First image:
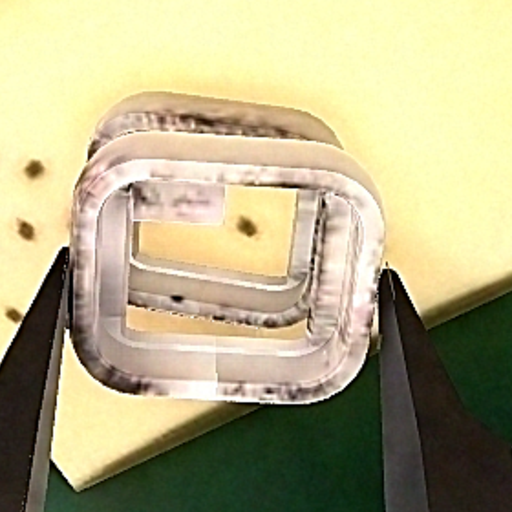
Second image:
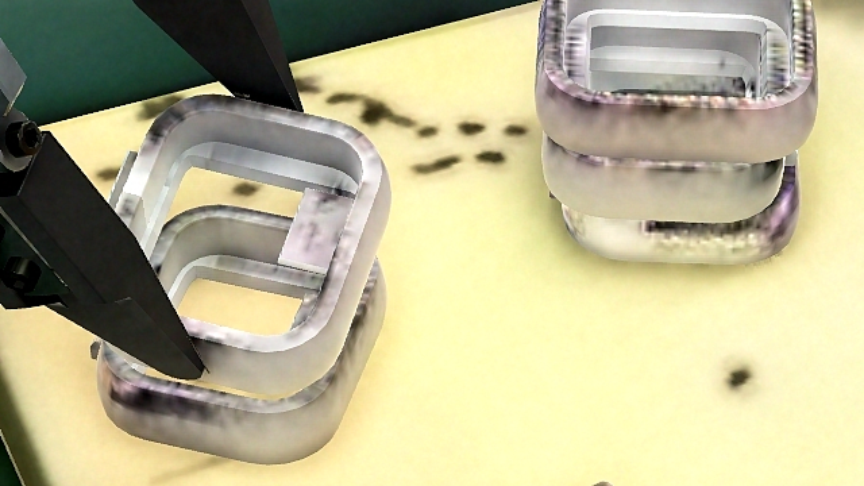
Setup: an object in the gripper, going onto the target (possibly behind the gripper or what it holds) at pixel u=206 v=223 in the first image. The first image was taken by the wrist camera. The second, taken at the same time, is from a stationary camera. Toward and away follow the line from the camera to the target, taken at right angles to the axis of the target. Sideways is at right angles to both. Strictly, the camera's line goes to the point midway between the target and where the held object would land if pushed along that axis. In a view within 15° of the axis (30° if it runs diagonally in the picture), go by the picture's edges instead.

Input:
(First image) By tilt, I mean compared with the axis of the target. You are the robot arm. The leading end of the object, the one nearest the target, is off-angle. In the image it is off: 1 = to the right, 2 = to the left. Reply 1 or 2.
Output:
2
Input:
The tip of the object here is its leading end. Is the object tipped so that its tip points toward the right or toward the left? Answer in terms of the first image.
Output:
Its tip points toward the left.
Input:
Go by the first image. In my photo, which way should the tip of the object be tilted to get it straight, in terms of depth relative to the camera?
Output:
Toward the camera
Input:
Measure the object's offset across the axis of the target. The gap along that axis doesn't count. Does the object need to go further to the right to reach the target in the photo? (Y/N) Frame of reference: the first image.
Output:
N
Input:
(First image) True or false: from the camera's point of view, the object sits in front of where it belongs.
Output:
True
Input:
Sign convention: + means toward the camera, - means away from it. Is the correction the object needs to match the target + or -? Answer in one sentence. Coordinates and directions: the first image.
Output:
The correction is -.
